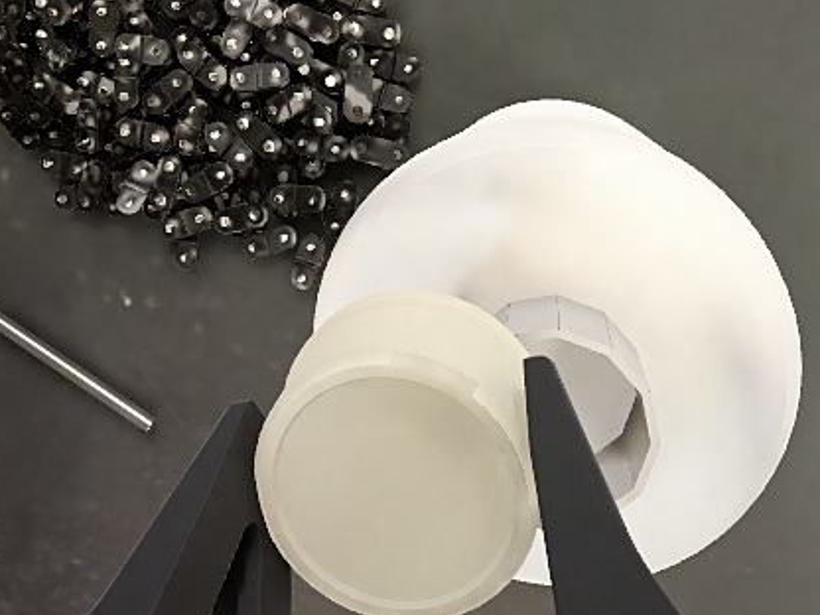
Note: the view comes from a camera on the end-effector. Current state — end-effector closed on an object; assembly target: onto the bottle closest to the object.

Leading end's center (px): x=417, y=412
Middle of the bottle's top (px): x=551, y=430
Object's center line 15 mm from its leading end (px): x=403, y=457
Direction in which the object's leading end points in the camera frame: [0.19, -0.12, 0.98]
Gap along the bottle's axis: 4.0 mm
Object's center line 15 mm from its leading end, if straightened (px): x=401, y=453
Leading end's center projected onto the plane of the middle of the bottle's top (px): x=421, y=403

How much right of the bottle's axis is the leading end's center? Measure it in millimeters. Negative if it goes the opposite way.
-20.5

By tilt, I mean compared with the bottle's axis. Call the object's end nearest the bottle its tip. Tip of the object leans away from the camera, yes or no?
No

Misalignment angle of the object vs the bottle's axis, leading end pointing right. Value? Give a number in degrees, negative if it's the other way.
-1
